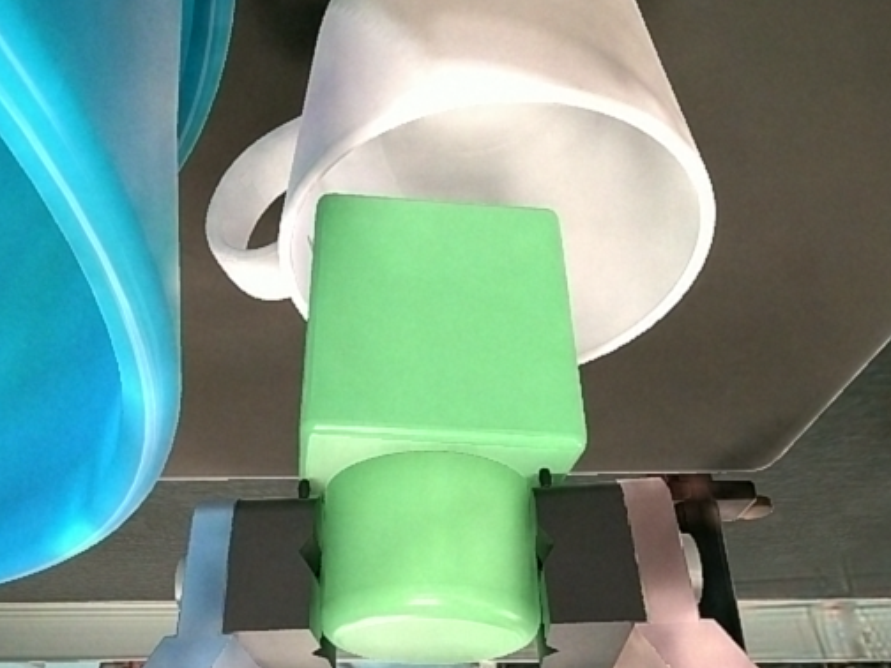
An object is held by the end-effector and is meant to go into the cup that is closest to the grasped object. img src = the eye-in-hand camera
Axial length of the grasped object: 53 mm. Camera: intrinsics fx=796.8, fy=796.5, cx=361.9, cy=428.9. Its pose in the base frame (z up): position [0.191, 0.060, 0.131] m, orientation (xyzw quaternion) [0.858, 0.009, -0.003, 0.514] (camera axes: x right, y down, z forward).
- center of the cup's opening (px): (486, 268)
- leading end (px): (423, 276)
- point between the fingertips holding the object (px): (425, 510)
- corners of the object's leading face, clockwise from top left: (316, 186), (562, 204), (506, 345), (312, 333)
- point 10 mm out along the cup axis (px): (490, 323)
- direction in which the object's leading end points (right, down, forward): [0.03, -0.87, 0.49]
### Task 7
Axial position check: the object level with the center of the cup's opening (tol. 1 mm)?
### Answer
no
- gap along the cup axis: 3.2 mm
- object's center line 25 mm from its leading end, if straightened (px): (427, 428)
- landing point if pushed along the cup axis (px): (423, 259)
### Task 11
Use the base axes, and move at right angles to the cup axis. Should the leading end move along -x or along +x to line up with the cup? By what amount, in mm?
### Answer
9.6 mm +x
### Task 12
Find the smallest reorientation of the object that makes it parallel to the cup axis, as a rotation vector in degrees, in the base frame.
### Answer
[1, 1, 0]
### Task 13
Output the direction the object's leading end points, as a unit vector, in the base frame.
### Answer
[0.01, -0.01, -1.00]
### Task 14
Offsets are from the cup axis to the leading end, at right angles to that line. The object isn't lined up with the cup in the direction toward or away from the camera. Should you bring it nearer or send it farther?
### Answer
Farther
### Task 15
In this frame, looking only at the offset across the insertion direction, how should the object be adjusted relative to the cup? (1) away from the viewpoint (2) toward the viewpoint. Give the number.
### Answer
1
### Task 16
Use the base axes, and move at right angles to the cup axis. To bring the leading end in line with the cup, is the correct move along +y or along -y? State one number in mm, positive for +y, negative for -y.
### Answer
-1.8
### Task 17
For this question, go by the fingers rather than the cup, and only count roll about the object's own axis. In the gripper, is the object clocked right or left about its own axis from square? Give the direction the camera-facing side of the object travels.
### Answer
right
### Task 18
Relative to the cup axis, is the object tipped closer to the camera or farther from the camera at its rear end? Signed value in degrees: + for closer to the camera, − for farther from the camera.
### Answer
1
